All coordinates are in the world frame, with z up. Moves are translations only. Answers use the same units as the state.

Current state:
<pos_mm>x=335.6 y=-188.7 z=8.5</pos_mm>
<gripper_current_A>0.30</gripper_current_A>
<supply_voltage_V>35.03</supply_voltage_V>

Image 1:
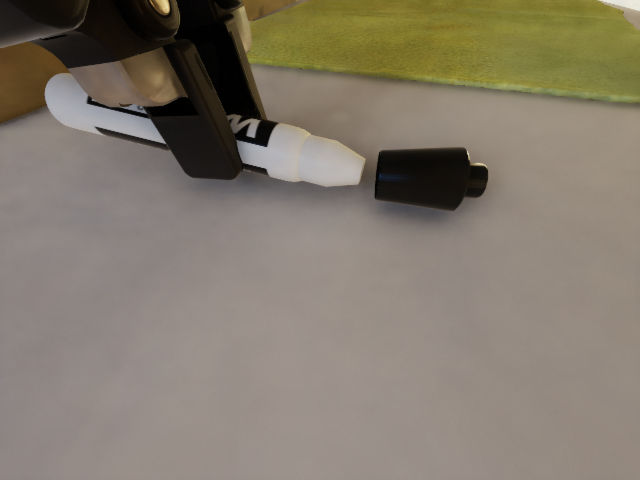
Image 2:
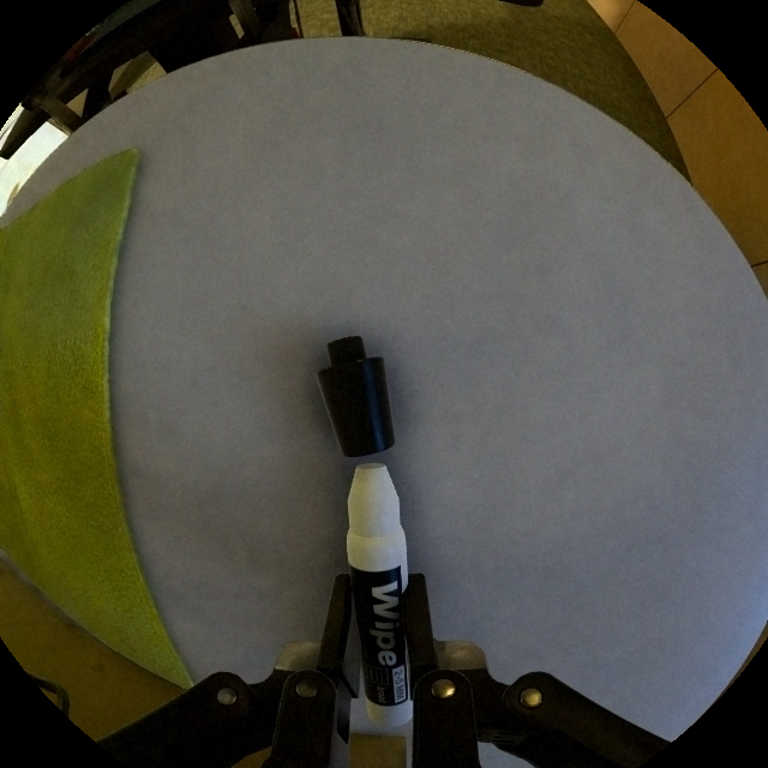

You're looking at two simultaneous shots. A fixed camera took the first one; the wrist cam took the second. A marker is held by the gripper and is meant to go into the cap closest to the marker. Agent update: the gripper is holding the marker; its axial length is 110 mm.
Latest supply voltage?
35.03 V
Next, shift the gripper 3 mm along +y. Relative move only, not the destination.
x=0.0 y=3.0 z=0.0
